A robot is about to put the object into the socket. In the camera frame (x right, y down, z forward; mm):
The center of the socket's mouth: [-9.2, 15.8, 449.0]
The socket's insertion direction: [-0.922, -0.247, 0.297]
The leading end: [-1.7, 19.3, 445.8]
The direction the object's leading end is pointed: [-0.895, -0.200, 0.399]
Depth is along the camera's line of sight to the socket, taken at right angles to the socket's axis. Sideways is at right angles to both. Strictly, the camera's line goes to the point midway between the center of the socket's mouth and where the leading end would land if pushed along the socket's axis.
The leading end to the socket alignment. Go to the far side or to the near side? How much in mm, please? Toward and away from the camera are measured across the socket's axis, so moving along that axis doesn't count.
0.6 mm to the far side
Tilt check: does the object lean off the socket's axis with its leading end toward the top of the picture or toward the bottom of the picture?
Down
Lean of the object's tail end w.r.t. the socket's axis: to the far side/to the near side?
Near side
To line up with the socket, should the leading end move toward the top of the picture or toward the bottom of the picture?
Up
